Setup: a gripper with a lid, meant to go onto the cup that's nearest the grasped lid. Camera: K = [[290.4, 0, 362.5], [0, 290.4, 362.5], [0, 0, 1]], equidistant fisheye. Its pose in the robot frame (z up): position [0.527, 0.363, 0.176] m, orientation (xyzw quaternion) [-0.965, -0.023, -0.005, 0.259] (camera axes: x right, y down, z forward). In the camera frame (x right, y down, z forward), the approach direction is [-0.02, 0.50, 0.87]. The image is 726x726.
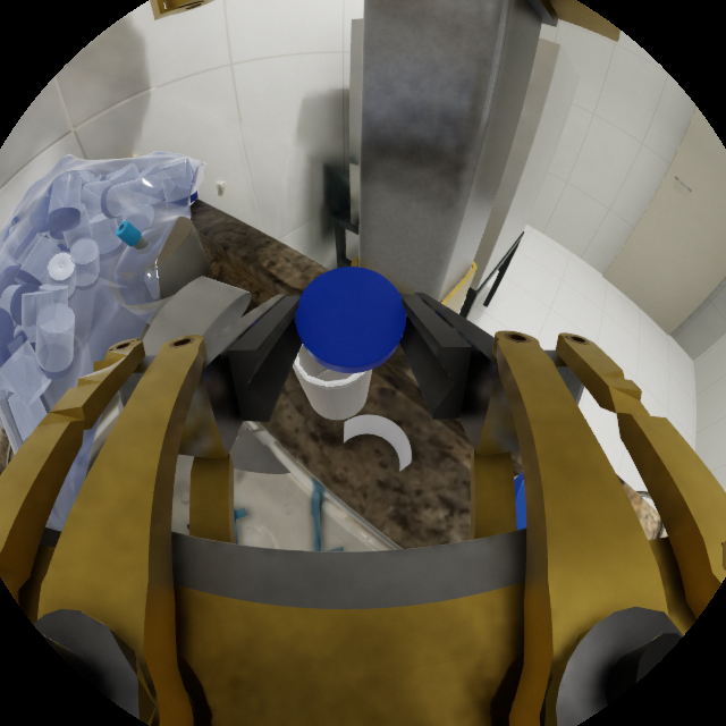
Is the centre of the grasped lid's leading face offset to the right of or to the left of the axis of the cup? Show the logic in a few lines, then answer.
Bottom at [351, 322], cup at [332, 348]
Gap along the axis ≈ 22.0 mm
Pushed straight on, it lands at [351, 349]
Its miss has a component of 19.3 px to the right
Scale that way ≈ 2.0 px/mm
Offset = 19.3 / 2.0 = 9.6 mm
Final answer: right
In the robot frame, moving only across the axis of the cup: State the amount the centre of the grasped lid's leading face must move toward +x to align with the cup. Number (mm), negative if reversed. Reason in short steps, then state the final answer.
Move to the right ≈ -9.7 mm, along [0.99, 0.14, 0.00]
Move further from the camera ≈ 1.5 mm, along [-0.14, 0.99, 0.00]
x: -9.7 × 0.99 + 1.5 × -0.14 = -9.8 mm
Final answer: -9.8
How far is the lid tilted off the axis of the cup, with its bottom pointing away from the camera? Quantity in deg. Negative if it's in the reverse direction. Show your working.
If it were straight, the lid would be seen about 38° from end-on
It's seen about 23° from end-on
Its upper end leans 38 - 23 = 15° nearer to the camera, so its bottom points further from the camera
Final answer: 15
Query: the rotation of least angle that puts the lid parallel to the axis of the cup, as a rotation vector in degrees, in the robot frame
[-15, -1, 0]
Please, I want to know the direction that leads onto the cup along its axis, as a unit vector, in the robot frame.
[0.00, 0.00, -1.00]
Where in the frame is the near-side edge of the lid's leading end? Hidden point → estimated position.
[355, 373]
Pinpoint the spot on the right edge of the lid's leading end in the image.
[402, 318]
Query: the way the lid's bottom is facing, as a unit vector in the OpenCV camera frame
[-0.03, 0.26, 0.97]
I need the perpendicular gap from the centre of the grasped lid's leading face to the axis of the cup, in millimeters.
9.8
